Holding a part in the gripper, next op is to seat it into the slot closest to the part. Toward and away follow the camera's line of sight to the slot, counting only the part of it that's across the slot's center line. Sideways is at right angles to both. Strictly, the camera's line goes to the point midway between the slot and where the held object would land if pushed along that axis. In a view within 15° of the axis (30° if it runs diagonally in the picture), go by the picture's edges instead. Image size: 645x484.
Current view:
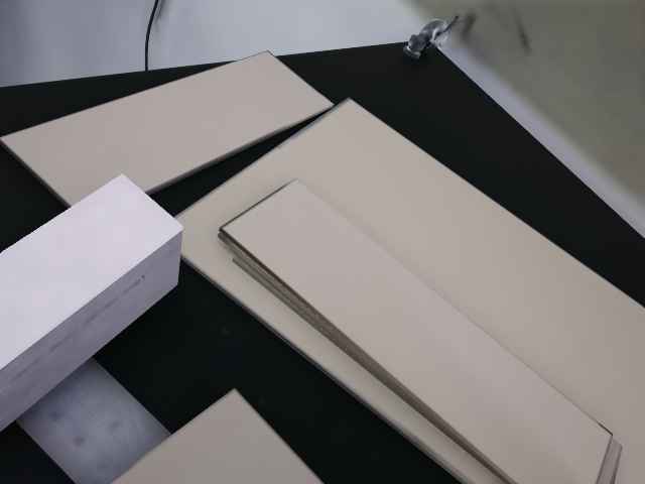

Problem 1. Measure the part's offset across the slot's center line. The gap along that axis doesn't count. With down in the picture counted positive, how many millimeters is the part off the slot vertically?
3.1 mm

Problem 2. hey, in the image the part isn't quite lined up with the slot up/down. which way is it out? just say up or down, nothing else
down

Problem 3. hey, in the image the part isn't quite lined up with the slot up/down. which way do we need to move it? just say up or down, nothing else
up

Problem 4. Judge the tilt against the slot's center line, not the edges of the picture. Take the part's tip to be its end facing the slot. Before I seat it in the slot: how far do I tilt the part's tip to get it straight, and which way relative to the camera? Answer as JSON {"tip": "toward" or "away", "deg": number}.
{"tip": "toward", "deg": 6}

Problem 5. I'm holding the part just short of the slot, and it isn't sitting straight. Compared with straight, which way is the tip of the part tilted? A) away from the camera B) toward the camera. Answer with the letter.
A

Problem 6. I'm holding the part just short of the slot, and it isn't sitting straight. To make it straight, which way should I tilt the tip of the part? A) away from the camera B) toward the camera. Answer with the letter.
B

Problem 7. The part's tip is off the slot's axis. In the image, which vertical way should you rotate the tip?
Down

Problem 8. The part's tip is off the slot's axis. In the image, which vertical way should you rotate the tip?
Down
